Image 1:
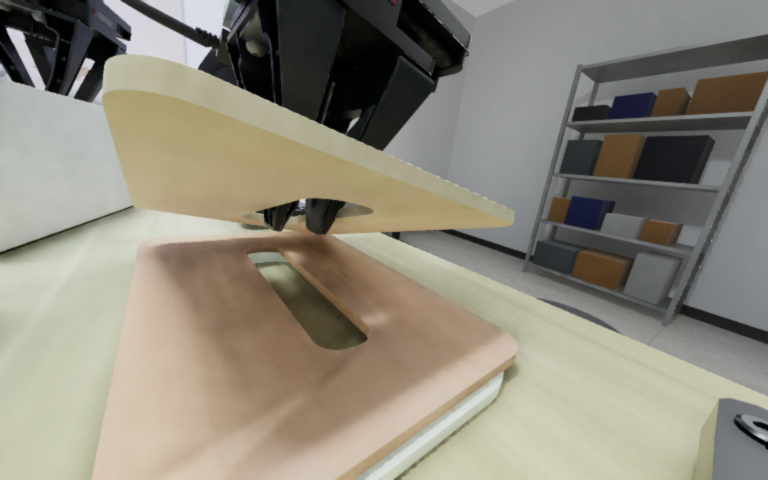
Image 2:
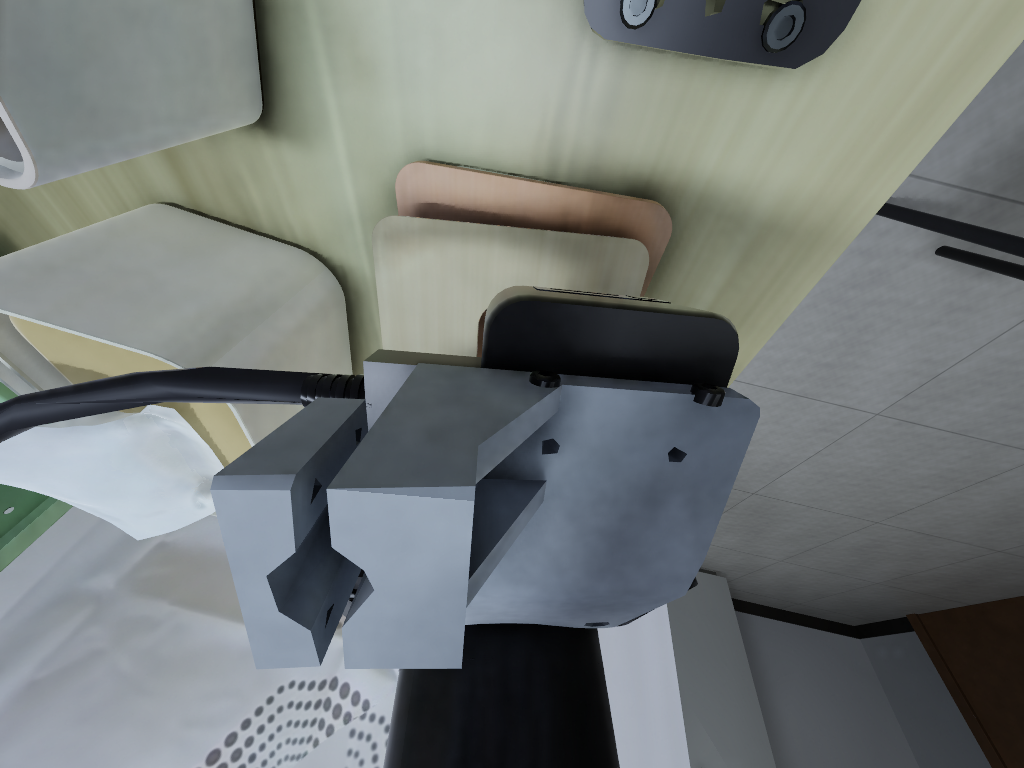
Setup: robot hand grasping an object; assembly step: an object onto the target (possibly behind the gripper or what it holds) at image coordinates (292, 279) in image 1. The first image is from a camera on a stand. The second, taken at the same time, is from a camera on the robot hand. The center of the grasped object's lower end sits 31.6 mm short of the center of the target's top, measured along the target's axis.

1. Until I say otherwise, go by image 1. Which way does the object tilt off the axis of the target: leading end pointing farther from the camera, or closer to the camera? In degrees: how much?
Closer, 19°
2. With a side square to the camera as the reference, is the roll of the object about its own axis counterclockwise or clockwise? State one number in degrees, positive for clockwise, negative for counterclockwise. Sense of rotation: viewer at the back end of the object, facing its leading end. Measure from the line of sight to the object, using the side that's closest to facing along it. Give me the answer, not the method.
-23
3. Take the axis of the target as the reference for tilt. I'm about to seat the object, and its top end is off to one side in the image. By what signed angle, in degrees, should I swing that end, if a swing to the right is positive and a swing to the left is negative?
-4°
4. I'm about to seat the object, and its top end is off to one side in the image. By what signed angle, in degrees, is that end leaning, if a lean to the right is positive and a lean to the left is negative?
4°
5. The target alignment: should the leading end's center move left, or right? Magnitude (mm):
Left, 0.3 mm
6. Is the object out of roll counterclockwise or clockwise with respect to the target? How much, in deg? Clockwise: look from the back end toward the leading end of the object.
Counterclockwise, 2°
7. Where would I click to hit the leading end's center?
(295, 215)
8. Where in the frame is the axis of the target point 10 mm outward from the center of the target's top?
(292, 260)
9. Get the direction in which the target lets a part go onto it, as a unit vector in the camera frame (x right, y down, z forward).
[-0.12, 0.96, 0.25]
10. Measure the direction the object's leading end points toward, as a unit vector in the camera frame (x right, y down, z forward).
[-0.08, 0.99, -0.08]
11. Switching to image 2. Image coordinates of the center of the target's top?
(511, 352)
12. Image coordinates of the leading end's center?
(502, 390)
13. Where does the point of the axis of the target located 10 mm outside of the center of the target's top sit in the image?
(508, 363)
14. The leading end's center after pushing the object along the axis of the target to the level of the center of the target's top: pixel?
(511, 352)
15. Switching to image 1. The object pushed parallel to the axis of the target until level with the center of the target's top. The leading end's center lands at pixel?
(292, 279)
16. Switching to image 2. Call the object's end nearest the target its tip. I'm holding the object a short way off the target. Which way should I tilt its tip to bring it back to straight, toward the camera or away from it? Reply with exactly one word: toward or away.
toward
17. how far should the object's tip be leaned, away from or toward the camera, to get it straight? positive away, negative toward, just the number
-17°
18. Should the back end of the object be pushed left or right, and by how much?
Left, 9°
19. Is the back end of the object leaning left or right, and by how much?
Right, 9°
